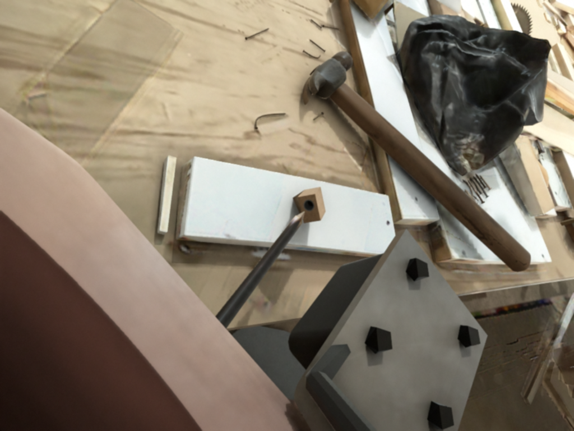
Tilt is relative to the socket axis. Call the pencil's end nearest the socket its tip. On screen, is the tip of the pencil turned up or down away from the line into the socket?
up
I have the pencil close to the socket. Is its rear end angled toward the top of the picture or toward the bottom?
Bottom
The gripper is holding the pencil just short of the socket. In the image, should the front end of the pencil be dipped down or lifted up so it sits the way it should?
down
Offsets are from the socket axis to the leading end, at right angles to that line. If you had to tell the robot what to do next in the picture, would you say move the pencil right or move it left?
I'd say move it right.
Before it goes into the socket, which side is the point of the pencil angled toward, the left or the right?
It's angled toward the right.
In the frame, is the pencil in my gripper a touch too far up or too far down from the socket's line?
down
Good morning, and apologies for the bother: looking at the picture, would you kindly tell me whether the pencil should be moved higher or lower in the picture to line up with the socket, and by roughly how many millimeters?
Higher, by 2.6 mm
